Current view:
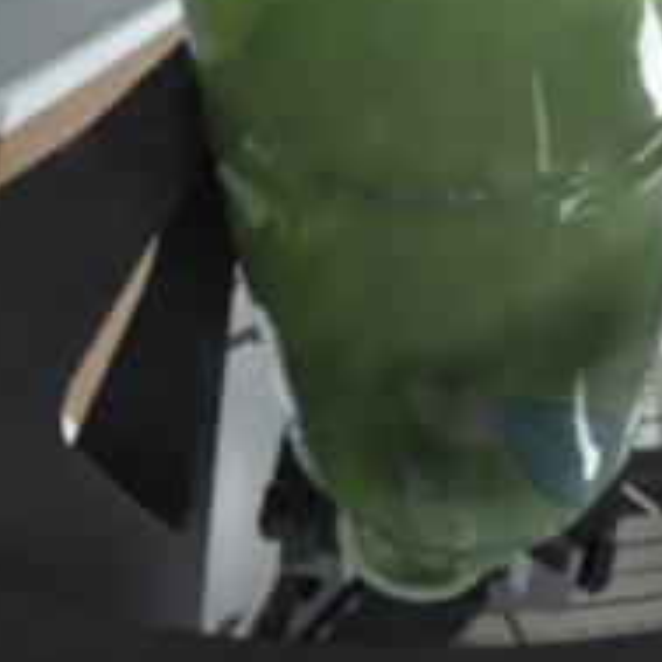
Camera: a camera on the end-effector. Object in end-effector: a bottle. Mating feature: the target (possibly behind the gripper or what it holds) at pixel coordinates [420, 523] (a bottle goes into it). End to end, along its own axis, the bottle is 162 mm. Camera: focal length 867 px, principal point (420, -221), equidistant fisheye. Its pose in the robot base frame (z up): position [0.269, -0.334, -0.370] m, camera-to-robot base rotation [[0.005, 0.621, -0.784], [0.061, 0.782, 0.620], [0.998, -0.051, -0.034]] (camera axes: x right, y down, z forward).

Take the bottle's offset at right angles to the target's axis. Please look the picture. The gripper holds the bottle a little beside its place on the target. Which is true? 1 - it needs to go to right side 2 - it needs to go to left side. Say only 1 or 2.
2
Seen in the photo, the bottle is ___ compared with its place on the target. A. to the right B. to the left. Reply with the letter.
A
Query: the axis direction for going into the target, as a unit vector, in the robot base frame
[0.14, 0.99, 0.00]
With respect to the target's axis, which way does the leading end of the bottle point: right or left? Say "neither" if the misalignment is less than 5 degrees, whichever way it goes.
neither
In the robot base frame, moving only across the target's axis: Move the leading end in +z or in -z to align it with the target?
-z
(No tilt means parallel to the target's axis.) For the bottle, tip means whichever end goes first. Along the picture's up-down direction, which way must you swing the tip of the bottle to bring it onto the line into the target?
Upward
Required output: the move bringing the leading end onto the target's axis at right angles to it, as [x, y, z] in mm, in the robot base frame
[-0.1, 0.0, -9.1]
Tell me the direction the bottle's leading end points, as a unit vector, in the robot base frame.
[0.38, 0.93, -0.01]
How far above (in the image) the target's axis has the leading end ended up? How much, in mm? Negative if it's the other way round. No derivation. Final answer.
-0.1
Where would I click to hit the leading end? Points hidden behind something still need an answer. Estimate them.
(467, 517)
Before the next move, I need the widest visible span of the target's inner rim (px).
147
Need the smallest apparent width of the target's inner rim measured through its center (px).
127
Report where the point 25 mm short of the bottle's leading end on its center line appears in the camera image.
(466, 460)
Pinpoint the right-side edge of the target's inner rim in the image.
(495, 521)
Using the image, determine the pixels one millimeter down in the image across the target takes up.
4.6
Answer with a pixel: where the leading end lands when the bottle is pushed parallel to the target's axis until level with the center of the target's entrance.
(468, 522)
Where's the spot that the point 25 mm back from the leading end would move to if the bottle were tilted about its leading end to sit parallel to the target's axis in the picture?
(465, 492)
